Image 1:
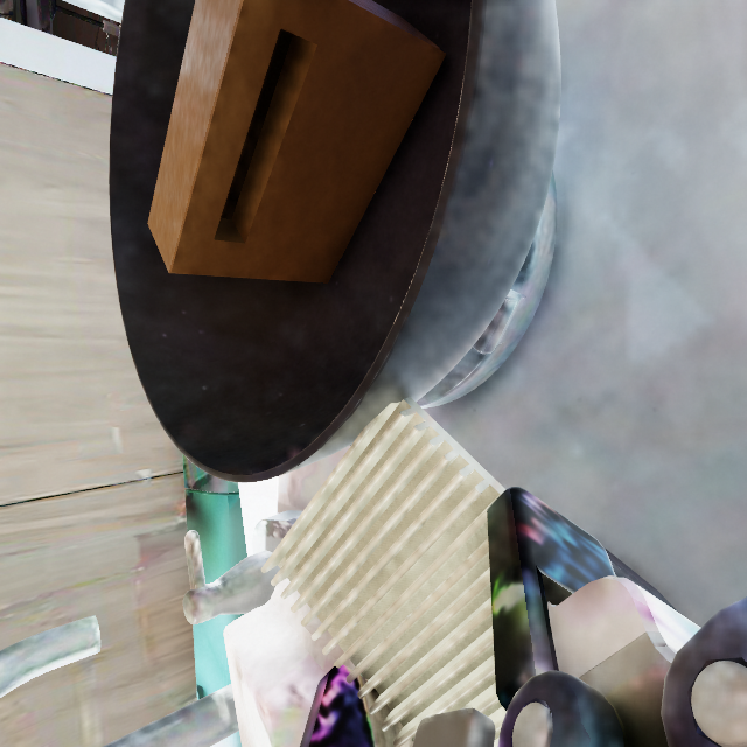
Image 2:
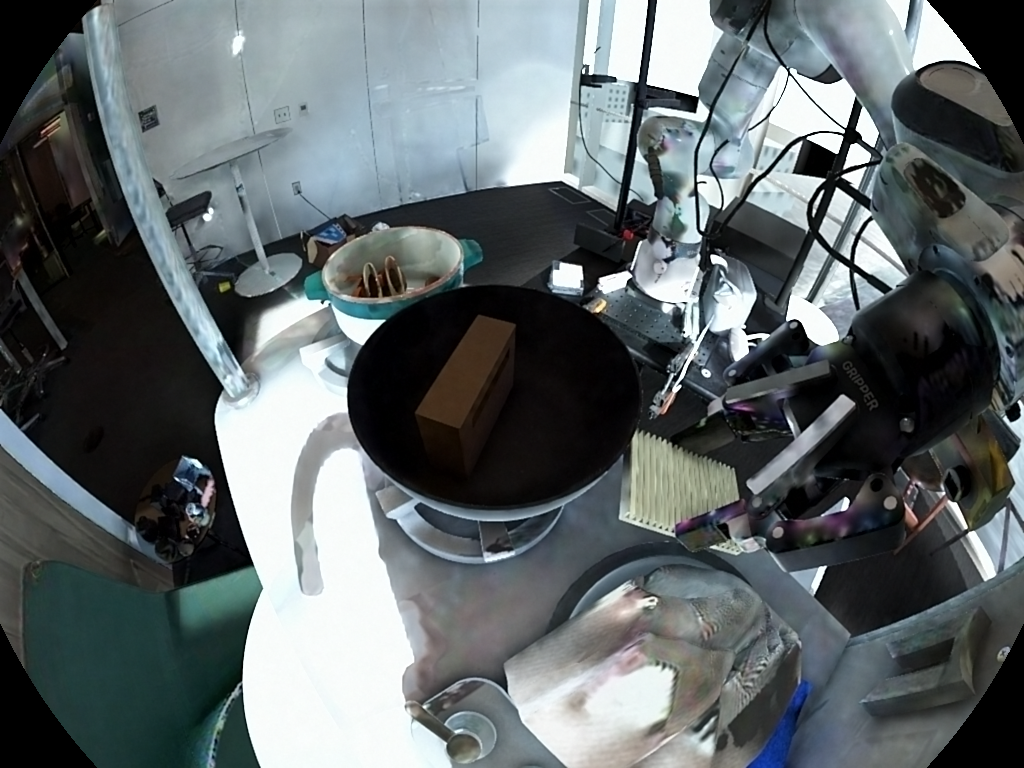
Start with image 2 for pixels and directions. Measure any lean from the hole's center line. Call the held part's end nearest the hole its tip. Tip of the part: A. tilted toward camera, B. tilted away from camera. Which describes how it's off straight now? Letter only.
A
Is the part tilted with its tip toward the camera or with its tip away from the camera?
It's tilted 14° with its tip toward the camera.
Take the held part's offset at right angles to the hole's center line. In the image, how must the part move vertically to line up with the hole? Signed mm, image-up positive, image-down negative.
+22.2 mm
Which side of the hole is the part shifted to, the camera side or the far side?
The camera side, 24.3 mm.
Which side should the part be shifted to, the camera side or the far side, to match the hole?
The far side, 24.3 mm.
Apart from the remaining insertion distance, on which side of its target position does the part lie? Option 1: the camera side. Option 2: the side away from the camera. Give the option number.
1
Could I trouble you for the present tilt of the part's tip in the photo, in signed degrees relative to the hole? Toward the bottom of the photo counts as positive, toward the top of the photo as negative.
-5°
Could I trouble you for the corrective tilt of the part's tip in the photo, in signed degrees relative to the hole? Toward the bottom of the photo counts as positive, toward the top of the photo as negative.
+5°
